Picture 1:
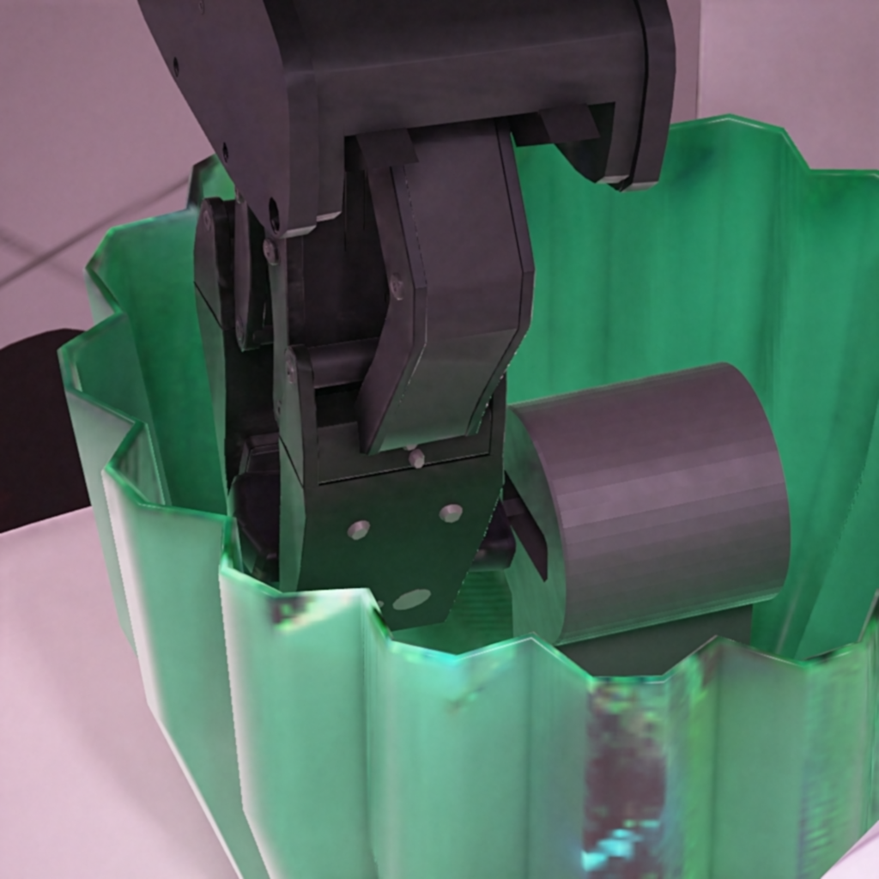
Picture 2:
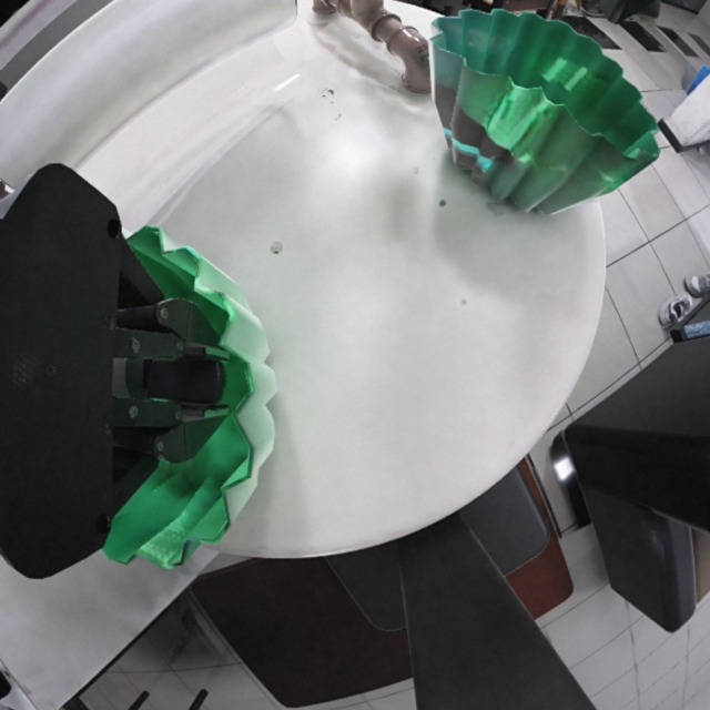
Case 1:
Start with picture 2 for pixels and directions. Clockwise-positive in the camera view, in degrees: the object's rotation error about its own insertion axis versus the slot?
13.2°

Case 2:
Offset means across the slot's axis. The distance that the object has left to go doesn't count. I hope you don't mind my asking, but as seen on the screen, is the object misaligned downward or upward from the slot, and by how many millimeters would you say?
Downward, 4.5 mm

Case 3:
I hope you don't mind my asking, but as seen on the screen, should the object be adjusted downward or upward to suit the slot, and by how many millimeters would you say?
Upward, 4.5 mm

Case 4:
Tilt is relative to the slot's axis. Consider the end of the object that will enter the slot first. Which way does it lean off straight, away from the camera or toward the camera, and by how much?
Away from the camera, 11.0°
